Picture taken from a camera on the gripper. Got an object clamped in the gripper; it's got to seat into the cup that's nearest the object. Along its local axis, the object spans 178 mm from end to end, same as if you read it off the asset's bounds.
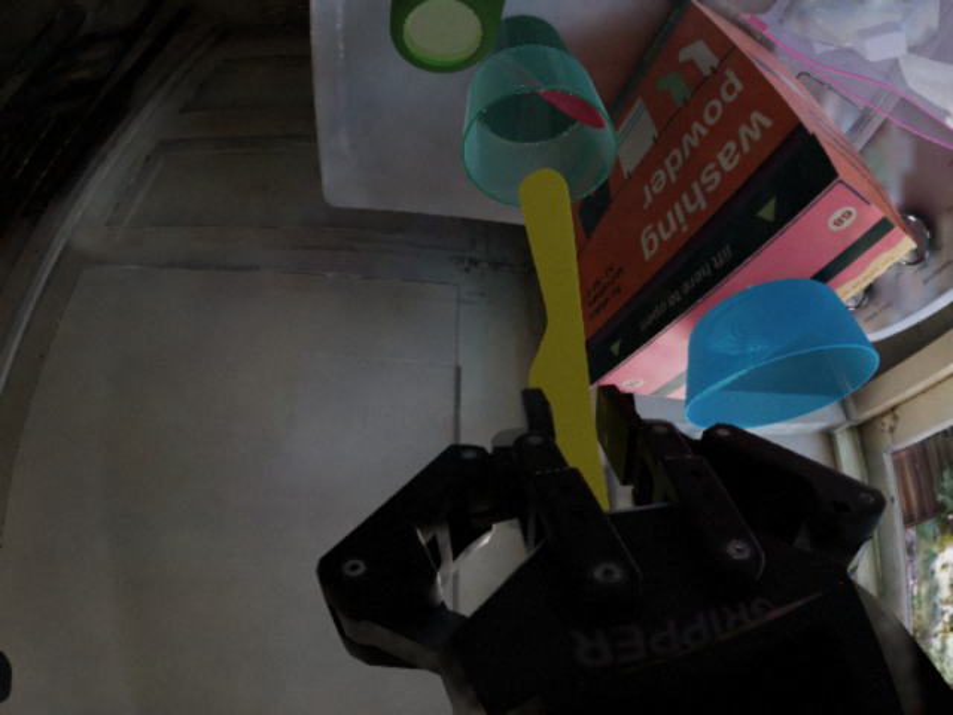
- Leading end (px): (543, 169)
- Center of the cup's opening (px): (540, 153)
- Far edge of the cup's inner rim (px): (548, 206)
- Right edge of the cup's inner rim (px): (614, 145)
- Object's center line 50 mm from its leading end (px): (553, 242)
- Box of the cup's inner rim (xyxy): [464, 89, 614, 207]
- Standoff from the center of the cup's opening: 14.3 mm
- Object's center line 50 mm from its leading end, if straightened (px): (553, 238)
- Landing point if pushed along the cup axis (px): (540, 153)
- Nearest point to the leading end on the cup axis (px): (542, 169)

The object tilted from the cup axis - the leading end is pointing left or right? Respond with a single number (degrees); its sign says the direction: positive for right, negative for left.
0

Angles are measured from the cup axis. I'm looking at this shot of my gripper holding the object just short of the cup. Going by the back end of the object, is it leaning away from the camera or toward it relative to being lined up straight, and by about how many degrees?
Away from the camera, 4°
